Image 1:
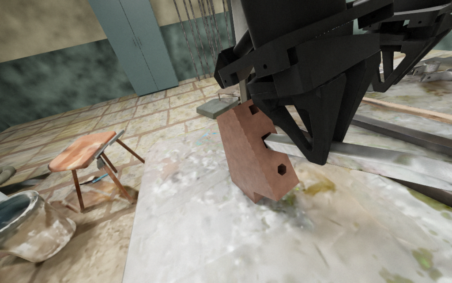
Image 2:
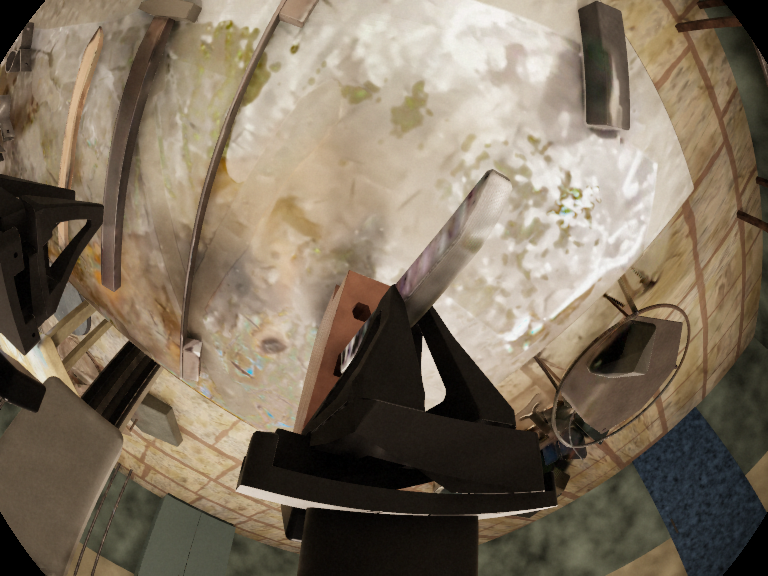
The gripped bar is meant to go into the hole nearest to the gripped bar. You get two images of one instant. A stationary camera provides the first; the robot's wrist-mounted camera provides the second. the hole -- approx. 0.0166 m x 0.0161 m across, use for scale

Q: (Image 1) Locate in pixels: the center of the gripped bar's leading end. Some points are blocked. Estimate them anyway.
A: (269, 141)

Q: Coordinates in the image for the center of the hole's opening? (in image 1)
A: (268, 140)

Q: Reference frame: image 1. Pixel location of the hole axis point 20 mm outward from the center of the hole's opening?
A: (278, 139)

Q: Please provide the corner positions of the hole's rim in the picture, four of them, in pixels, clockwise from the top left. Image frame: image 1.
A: (261, 137), (270, 131), (275, 142), (266, 148)

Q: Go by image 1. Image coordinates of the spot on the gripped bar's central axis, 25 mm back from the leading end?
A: (284, 144)

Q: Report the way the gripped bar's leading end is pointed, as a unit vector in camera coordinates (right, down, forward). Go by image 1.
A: [-0.42, -0.12, 0.90]

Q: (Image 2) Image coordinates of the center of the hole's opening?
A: (347, 367)

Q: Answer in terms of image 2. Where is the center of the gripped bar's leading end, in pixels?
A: (350, 364)

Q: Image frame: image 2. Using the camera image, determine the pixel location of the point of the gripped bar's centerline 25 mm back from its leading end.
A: (365, 348)

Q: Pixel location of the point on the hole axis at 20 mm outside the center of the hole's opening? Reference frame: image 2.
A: (356, 359)

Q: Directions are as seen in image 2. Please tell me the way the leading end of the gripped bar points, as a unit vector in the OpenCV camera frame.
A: [-0.43, 0.59, 0.69]

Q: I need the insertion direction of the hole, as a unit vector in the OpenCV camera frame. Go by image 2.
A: [-0.37, 0.46, 0.81]

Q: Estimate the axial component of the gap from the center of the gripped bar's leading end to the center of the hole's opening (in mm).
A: 3.5 mm

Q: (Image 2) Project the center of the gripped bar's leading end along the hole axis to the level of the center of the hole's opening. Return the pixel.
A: (349, 366)

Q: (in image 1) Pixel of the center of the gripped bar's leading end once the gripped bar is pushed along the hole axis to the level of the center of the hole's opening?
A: (268, 141)

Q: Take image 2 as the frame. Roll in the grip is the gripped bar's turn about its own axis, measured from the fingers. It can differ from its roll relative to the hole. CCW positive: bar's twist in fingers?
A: +10°

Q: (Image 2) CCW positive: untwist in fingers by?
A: -10°

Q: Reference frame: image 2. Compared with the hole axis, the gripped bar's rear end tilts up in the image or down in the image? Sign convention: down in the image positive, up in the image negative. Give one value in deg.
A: -10

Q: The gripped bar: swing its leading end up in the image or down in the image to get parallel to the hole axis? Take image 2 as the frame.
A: up

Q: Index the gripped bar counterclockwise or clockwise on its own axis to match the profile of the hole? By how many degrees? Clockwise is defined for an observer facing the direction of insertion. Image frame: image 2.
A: clockwise, 11°

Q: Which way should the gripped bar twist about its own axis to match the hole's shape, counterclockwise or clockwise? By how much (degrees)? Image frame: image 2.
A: clockwise, 11°

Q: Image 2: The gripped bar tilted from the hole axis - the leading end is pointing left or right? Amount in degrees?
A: left, 4°

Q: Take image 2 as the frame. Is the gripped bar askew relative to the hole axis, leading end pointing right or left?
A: left

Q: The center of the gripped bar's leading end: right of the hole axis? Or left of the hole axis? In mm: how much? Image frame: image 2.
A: right, 1.5 mm

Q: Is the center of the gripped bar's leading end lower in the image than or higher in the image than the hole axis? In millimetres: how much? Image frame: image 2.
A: higher, 1.0 mm
